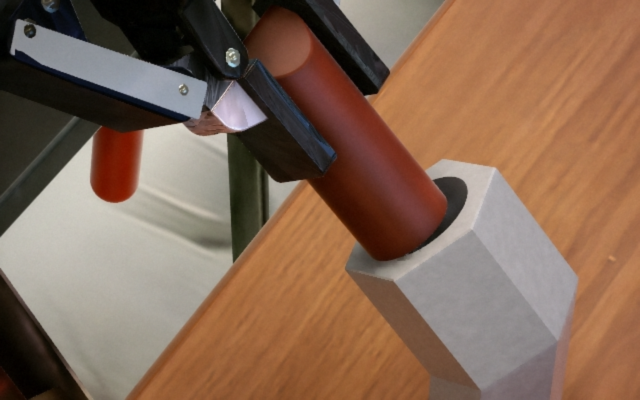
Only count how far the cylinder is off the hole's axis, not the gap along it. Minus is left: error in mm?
-4.0 mm
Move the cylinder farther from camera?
Yes
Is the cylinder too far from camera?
No
